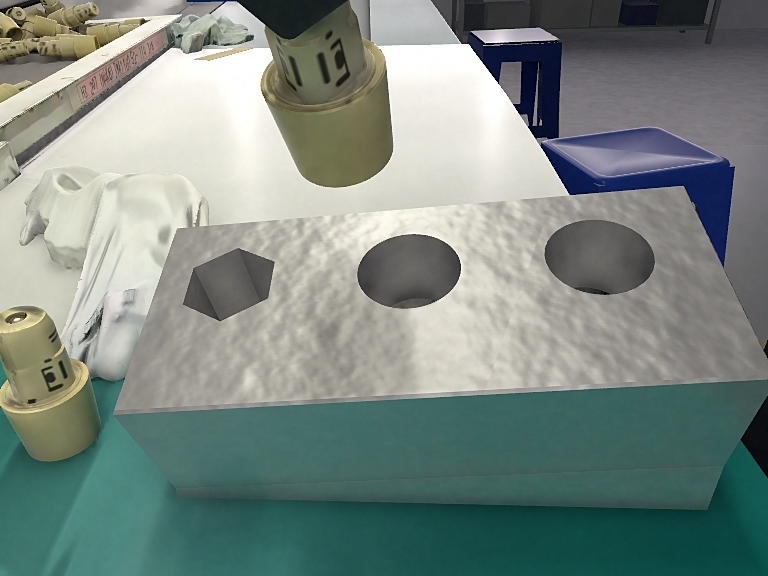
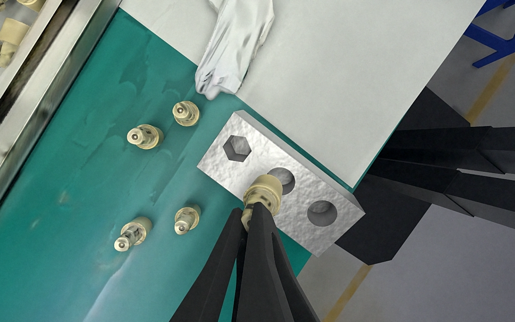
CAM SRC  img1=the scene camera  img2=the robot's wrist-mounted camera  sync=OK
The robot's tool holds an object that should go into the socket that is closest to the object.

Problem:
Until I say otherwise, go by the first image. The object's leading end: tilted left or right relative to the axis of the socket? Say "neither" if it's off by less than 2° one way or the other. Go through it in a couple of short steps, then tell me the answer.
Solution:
Leading end at (344, 152)
20 mm back along its center line: (321, 68)
If it were straight, that would be at (325, 59)
The difference has a component of 5.0 px left
At about 5.67 px/mm, that's 5.0 / 5.67 = 0.9 mm
Its rear end leans asin(0.9 / 20) = 3° that way, so its leading end points right
Answer: right
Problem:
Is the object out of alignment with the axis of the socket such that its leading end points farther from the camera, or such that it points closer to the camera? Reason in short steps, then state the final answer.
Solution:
If it were straight, the object would be seen about 55° from end-on
It's seen about 48° from end-on
Its rear end leans 55 - 48 = 7° closer to the camera, so its leading end points farther from the camera
Answer: farther
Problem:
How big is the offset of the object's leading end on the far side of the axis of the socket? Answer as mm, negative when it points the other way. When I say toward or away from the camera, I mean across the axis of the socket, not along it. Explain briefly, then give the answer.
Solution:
The first image: leading end at (344, 152), socket at (408, 269)
The second image: leading end at (267, 187), socket at (280, 181)
Let g be the gap along the axis, d the offset away from the first image's camera, and s the offset to the right in the first image
s ≈ -9.5 mm
In the first image it looks 25.0 mm out along the axis: 0.69 g + 0.72 d + 0.03 s = 25.0
In the second image it looks 5.1 mm out along the axis: 0.35 g - 0.86 d + 0.37 s = 5.1
Solving: g = 33.1 mm, d = 3.4 mm
Answer: 3.4
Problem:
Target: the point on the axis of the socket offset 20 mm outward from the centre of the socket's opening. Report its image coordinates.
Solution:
(400, 204)
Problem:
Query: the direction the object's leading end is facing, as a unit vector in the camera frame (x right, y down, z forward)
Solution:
[0.15, 0.56, 0.82]
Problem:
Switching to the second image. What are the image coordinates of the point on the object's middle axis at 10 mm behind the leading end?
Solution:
(264, 194)
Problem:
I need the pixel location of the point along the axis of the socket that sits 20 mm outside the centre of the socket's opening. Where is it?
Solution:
(278, 191)
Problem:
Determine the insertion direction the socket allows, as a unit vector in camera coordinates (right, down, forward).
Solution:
[0.15, -0.26, 0.95]
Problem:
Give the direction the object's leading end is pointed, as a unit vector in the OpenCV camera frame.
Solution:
[0.24, -0.34, 0.91]
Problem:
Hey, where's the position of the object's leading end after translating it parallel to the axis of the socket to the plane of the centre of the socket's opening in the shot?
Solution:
(272, 172)
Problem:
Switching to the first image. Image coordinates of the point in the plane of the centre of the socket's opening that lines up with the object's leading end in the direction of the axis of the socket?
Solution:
(367, 265)
